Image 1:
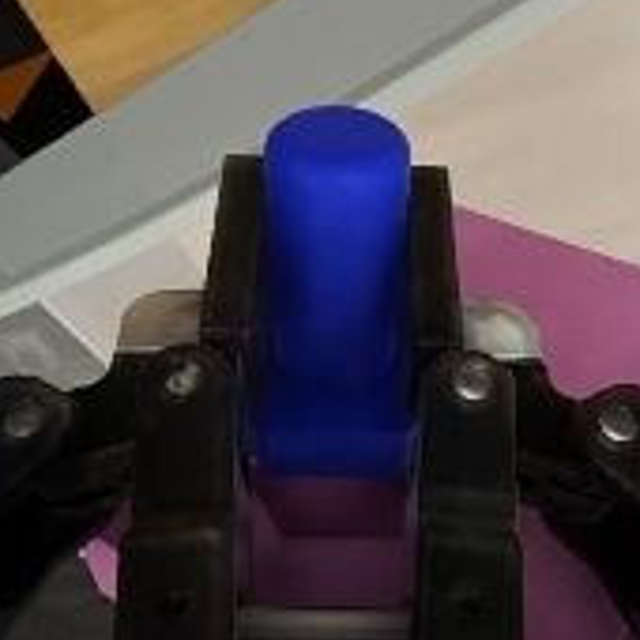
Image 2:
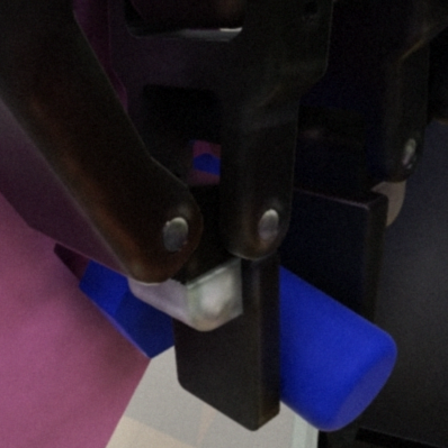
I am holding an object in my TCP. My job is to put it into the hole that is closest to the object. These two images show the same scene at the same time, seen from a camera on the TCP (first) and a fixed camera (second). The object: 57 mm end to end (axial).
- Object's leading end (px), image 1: (334, 393)
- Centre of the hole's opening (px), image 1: (354, 440)
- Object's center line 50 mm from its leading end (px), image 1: (338, 172)
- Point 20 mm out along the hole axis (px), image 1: (357, 368)
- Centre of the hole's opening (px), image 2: (144, 210)
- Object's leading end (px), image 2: (159, 245)
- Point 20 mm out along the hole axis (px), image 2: (206, 252)
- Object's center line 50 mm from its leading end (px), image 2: (333, 369)
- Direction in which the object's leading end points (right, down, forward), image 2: [-0.60, -0.50, 0.62]
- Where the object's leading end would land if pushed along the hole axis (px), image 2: (154, 242)
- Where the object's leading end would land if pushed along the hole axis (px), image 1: (334, 399)

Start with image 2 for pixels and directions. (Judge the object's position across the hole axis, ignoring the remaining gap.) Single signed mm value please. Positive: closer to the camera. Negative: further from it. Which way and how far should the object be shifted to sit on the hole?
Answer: 11

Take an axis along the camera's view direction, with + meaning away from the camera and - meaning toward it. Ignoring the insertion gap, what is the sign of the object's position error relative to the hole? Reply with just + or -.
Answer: +

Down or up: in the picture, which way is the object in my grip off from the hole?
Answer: down
